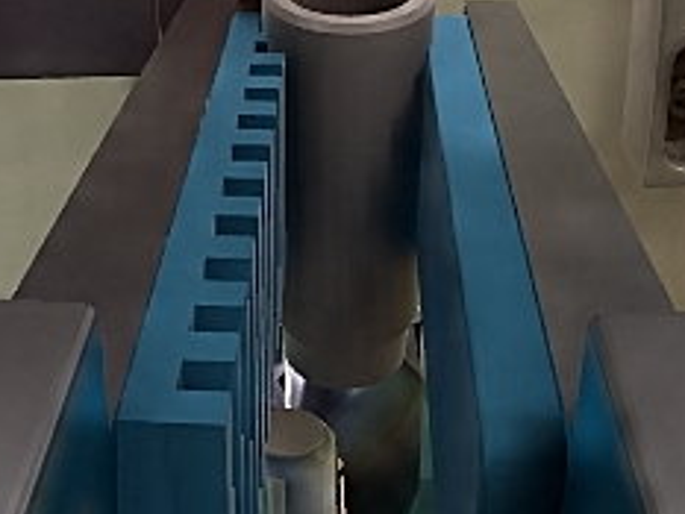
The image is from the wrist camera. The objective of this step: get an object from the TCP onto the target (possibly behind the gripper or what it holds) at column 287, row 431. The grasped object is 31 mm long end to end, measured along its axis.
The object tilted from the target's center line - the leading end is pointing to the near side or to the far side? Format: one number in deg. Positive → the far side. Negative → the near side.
6
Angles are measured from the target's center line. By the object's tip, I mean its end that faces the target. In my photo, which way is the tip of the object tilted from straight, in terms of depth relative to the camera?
Away from the camera
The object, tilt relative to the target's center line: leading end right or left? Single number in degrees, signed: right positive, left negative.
-1
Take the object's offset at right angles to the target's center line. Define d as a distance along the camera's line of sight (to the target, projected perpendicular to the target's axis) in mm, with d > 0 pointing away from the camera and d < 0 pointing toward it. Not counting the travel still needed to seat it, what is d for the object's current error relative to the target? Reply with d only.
1.5
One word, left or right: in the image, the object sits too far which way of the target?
right
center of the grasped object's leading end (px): (344, 348)
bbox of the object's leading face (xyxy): [283, 309, 405, 390]
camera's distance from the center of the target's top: 10.1 cm
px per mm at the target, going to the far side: 8.0
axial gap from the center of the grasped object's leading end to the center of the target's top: 6.9 mm
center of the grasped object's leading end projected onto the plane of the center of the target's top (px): (345, 418)
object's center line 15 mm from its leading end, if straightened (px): (343, 175)
